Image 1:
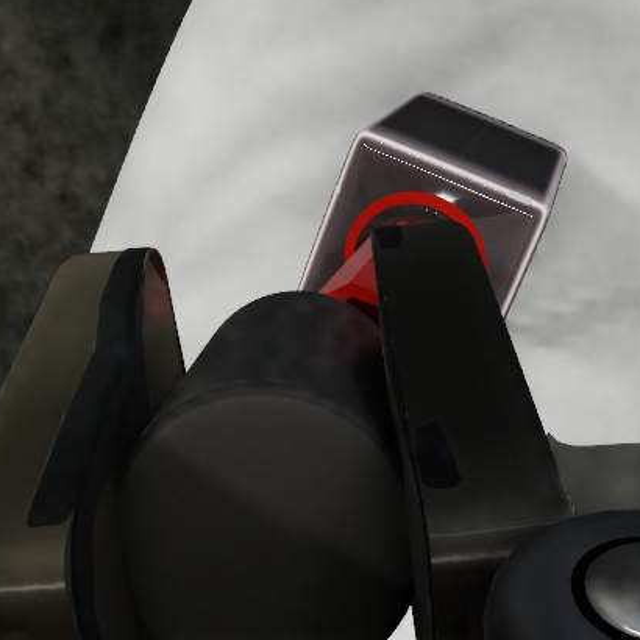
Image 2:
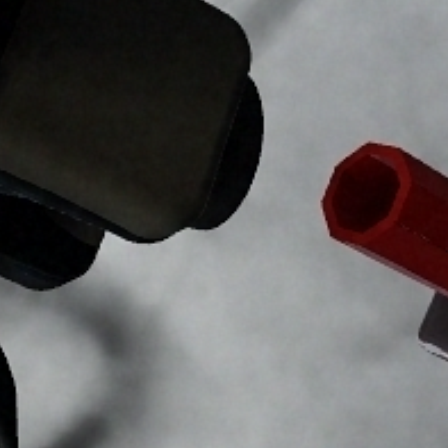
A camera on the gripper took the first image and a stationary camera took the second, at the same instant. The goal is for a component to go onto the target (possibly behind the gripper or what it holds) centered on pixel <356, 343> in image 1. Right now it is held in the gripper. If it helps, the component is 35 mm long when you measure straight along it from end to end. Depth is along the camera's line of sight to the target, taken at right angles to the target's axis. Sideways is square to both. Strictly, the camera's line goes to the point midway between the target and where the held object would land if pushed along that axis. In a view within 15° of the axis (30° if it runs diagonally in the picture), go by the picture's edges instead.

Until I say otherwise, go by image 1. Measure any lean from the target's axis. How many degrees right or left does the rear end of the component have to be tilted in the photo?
12° left.
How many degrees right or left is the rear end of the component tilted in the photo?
12° right.
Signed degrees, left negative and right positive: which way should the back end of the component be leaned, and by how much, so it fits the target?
-12°
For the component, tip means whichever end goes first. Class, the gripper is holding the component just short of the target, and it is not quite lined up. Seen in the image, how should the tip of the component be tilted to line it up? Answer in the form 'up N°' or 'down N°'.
up 9°
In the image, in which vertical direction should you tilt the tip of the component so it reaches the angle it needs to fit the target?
Up
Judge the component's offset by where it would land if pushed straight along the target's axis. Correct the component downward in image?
Yes
